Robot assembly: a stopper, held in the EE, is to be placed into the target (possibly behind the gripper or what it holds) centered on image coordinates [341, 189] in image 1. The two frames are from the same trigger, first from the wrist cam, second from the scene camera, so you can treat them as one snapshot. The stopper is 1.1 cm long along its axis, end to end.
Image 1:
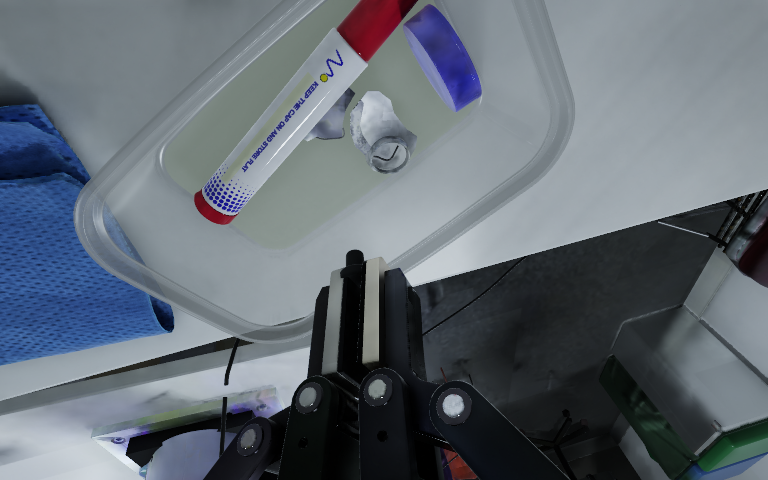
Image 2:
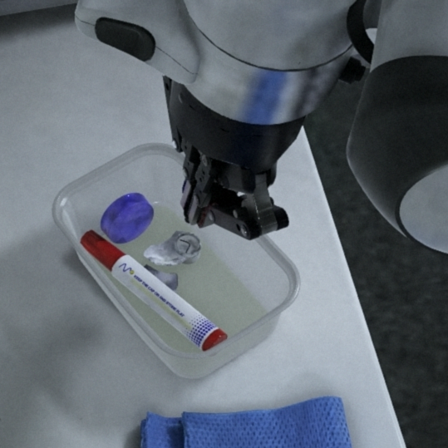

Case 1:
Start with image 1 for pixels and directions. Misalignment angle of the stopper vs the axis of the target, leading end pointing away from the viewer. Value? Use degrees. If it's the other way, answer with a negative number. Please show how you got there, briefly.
Leading end at [354, 253]
10 mm back along its center line: [355, 278]
If it were straight, that would be at [359, 273]
The difference has a component of 4.2 px away from the viewer
At about 2.19 px/mm, that's 4.2 / 2.19 = 1.9 mm
Its tail end leans asin(1.9 / 10) = 11° that way, so its leading end points toward the viewer
Final answer: -11
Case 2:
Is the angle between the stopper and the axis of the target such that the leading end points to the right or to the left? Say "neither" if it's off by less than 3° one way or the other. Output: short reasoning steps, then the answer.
Leading end at [354, 253]
10 mm back along its center line: [355, 278]
If it were straight, that would be at [359, 273]
The difference has a component of 4.9 px to the left
At about 3.1 px/mm, that's 4.9 / 3.1 = 1.6 mm
Its tail end leans asin(1.6 / 10) = 9° that way, so its leading end points to the right
Final answer: right
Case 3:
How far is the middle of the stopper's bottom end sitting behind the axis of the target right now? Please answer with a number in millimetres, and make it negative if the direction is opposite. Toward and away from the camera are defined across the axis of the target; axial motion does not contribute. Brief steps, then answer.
Image 1: leading end at [354, 253], target at [341, 189]
Image 2: leading end at [188, 220], target at [172, 242]
Let g be the gap along the axis, d the offset away from image 1's camera, and s the offset to the right in image 1
s ≈ -1.2 mm
In image 1 it looks 22.1 mm out along the axis: 0.53 g + 0.85 d + 0.01 s = 22.1
In image 2 it looks 11.5 mm across the axis (right is positive): 0.99 d - 0.12 s = 11.5
Solving: g = 23.3 mm, d = 11.5 mm
Final answer: 11.5
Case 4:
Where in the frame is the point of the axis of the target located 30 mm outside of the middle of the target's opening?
[354, 239]
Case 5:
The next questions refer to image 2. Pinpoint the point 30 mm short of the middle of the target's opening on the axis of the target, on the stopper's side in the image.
[171, 215]
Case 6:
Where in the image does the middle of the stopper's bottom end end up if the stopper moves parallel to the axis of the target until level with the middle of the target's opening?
[189, 241]
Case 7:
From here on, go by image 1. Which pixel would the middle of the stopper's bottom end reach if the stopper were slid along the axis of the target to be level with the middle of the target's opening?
[344, 214]
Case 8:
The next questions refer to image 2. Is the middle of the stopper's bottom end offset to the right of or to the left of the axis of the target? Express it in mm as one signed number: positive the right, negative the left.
11.5
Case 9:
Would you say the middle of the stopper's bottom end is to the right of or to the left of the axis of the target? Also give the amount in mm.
right, 11.5 mm
